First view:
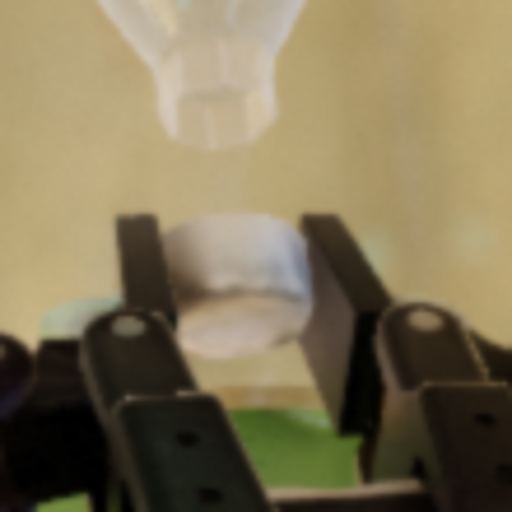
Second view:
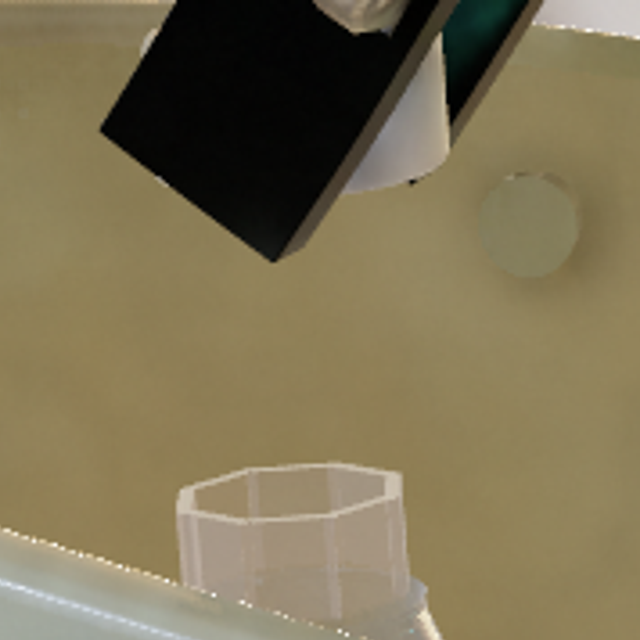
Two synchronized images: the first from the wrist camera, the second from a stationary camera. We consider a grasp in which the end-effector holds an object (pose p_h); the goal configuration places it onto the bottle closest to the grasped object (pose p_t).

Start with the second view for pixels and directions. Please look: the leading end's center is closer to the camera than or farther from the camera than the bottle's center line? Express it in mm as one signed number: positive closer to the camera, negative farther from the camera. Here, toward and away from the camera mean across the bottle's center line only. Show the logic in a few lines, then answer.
The second view: leading end at (301,169), bottle at (288,492)
The first view: leading end at (226,252), bottle at (217,116)
Let g be the gap along the axis, d the offset away from the second view's camera, and s the offset to the right in the second view
s ≈ 3.7 mm
In the second view it looks 30.4 mm out along the axis: 0.97 g + 0.24 d = 30.4
In the first view it looks -0.3 mm across the axis (right is positive): -0.96 d - 0.26 s = -0.3
Solving: g = 31.5 mm, d = -0.7 mm
Final answer: +0.7
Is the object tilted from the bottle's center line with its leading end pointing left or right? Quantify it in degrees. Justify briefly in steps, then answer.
Leading end at (301,169)
10 mm back along its center line: (294,66)
If it were straight, that would be at (293,66)
The difference has a component of 1.7 px right
At about 10.58 px/mm, that's 1.7 / 10.58 = 0.2 mm
Its back end leans asin(0.2 / 10) = 1° that way, so its leading end points left
Final answer: 1 deg left
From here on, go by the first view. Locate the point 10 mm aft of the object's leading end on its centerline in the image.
(231,304)
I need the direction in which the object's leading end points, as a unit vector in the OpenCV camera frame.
[0.00, -0.84, 0.54]
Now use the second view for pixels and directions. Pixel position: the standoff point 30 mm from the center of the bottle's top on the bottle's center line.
(264,187)
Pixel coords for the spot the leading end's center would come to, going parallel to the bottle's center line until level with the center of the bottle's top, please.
(327,490)
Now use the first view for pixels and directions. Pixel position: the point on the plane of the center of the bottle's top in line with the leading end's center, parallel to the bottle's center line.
(215,104)
